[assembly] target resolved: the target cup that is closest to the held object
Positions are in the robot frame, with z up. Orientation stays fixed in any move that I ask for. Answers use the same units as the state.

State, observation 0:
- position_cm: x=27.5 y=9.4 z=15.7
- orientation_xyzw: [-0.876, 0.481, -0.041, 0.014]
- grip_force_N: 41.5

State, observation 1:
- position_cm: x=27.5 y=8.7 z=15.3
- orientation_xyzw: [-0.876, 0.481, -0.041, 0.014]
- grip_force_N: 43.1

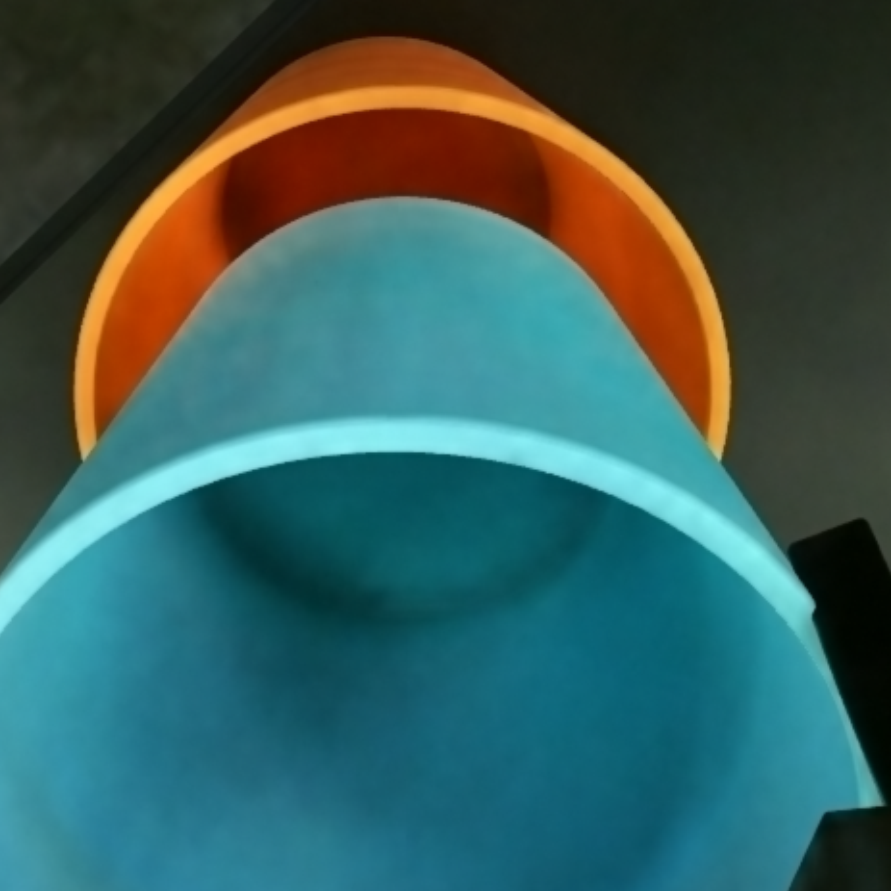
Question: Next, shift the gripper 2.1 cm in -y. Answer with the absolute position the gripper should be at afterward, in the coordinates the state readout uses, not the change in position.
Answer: x=27.5 y=6.6 z=15.3
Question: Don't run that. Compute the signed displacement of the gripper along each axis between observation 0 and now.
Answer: x=0.0 y=-0.7 z=-0.4
